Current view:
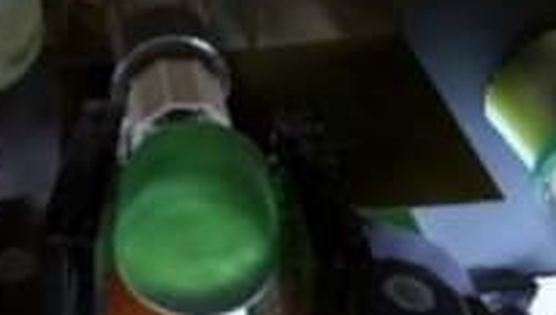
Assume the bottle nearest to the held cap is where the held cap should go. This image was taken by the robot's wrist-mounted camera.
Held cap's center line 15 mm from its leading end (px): (197, 250)
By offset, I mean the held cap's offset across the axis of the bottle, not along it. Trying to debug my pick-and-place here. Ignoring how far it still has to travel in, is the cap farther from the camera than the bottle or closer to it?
Closer
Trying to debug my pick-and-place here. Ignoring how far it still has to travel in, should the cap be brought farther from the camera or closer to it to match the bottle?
Farther
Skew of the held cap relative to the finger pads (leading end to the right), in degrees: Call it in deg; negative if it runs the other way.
0
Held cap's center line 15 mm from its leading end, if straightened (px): (214, 262)
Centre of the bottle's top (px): (181, 140)
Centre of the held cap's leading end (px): (197, 183)
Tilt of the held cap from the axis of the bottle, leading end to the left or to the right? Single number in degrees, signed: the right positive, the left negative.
+8
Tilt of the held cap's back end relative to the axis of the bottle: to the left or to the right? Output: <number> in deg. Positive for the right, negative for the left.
-8
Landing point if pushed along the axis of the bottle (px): (183, 122)
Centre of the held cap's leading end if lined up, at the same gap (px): (194, 202)
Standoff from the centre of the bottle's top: 14.5 mm
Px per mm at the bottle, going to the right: 5.0
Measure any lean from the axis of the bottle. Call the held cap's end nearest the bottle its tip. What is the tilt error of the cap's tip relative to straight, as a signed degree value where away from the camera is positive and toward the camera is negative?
+13°
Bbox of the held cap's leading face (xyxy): [124, 119, 270, 242]
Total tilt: 15°
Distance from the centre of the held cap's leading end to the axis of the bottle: 4.9 mm
